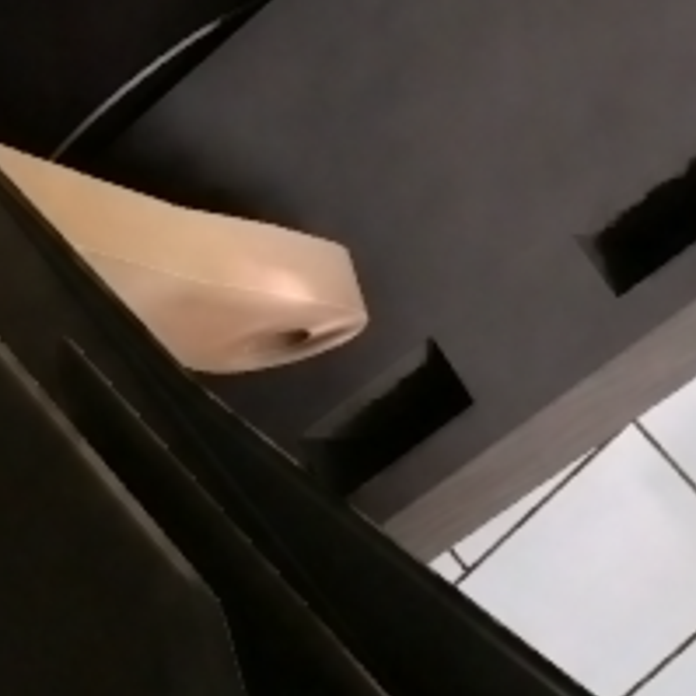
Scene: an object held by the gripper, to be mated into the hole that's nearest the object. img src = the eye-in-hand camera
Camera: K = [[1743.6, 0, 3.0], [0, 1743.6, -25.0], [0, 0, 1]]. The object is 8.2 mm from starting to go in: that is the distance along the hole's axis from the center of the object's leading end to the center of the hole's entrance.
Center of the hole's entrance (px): (382, 420)
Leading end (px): (311, 320)
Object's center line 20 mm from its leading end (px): (224, 295)
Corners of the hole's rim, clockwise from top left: (295, 438), (431, 335), (475, 402), (334, 505)
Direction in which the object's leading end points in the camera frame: [0.60, 0.28, 0.75]
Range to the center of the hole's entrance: 21.5 cm
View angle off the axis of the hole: 26°
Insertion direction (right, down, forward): [0.62, 0.20, 0.76]
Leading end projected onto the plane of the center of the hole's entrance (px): (344, 323)
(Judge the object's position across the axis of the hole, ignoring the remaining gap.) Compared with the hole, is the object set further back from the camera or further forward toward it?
Further back
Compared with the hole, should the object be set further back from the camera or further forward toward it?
Further forward
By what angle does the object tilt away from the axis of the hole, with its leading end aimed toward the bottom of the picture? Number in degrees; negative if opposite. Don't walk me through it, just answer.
5
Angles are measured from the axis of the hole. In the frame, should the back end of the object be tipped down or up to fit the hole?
down
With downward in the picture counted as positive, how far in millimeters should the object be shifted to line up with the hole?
+10.9 mm
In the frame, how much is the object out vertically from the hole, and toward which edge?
10.9 mm, toward the top edge
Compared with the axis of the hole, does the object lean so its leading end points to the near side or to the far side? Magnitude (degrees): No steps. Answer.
1° to the far side
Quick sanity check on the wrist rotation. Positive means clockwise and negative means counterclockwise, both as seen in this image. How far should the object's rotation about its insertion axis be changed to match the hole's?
-15°
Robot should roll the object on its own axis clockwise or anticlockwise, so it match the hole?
anticlockwise
